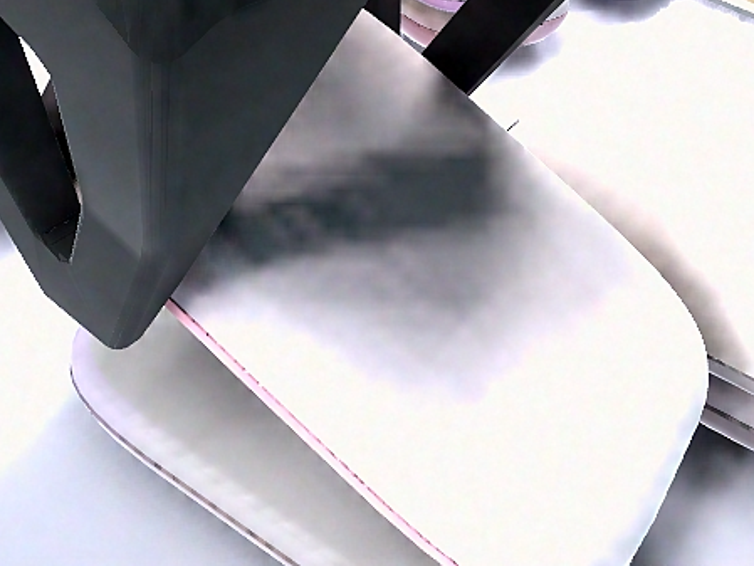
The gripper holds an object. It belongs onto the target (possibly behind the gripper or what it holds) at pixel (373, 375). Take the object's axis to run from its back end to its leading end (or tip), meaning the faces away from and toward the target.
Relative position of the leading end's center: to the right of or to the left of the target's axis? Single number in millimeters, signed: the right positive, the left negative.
+0.2

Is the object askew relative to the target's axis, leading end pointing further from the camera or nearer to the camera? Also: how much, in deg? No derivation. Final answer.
Further, 11°

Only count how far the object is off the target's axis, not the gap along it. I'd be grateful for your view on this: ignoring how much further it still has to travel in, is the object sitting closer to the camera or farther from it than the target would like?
closer

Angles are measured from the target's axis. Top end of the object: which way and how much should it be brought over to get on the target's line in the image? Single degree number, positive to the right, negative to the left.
-19°

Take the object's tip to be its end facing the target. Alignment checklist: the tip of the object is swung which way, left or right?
left

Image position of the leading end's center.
(384, 269)

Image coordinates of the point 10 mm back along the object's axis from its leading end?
(412, 231)

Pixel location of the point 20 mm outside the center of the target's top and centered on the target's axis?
(381, 287)

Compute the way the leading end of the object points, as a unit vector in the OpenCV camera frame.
[-0.46, 0.60, 0.66]

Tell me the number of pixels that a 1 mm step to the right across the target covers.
6.3

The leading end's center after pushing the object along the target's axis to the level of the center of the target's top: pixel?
(374, 380)
